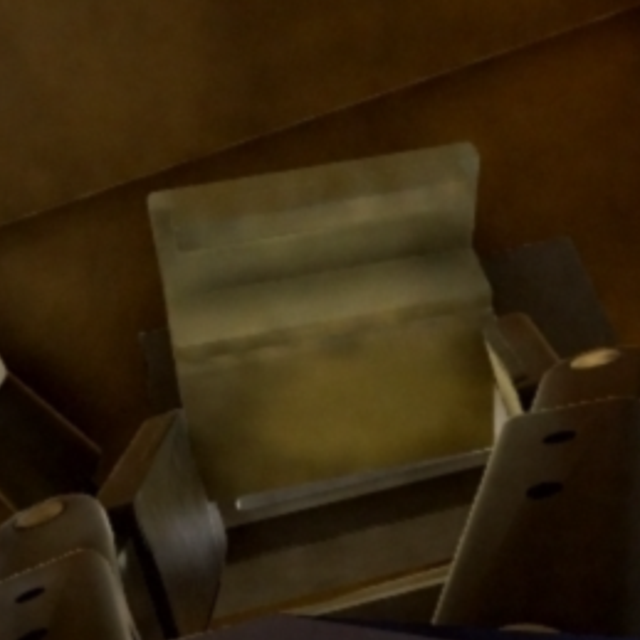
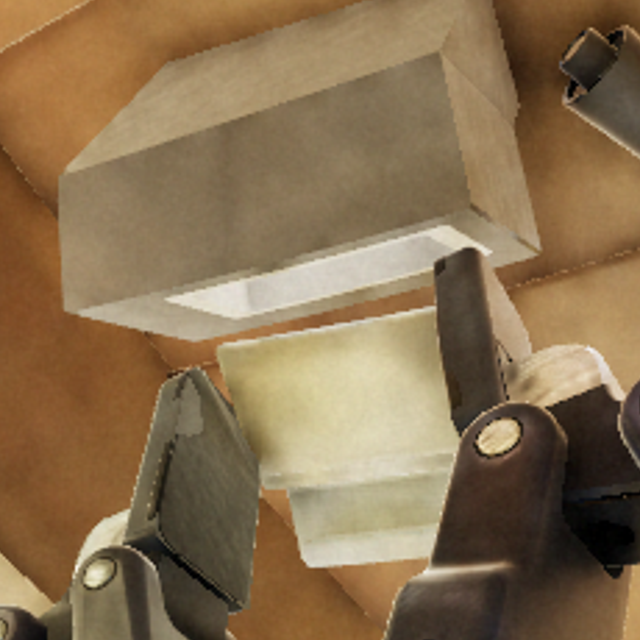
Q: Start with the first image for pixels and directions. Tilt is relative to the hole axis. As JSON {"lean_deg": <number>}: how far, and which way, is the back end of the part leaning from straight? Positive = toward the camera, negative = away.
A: {"lean_deg": -13}
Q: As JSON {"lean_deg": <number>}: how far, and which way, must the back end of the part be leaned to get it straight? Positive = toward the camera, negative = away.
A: {"lean_deg": 13}
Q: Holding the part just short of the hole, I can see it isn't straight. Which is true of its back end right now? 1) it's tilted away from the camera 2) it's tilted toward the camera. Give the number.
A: 1
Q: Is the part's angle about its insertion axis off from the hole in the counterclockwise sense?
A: No.
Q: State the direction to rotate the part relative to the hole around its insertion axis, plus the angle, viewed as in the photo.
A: counterclockwise, 2°
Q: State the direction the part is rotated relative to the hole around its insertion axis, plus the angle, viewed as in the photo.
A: clockwise, 2°
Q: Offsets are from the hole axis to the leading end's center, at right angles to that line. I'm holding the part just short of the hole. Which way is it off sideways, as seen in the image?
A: Left.
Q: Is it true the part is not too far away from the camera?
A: Yes
